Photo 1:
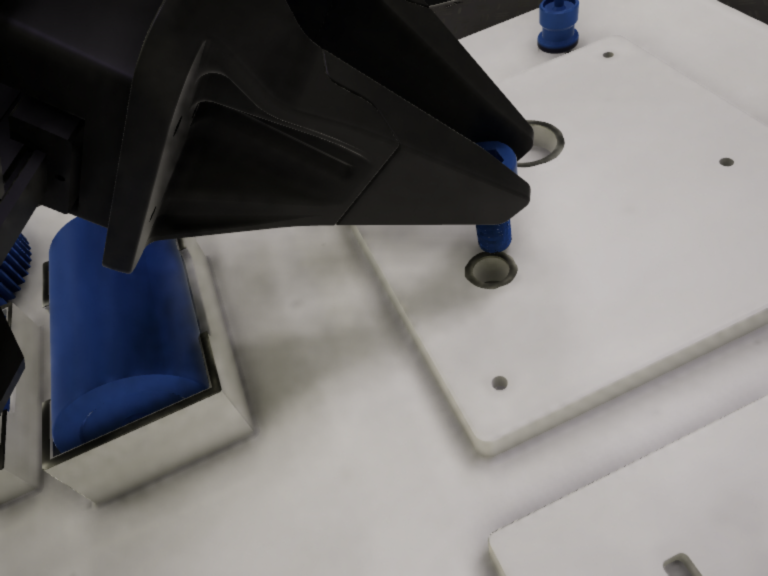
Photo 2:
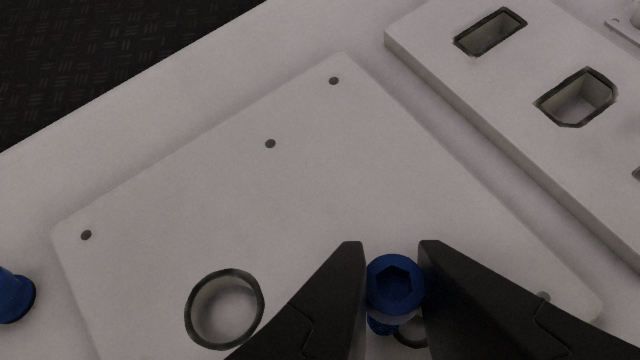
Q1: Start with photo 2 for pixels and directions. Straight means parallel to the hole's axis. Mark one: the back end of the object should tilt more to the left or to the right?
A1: left
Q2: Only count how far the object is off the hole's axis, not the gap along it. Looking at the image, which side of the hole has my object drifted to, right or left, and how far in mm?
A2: Left, 7 mm
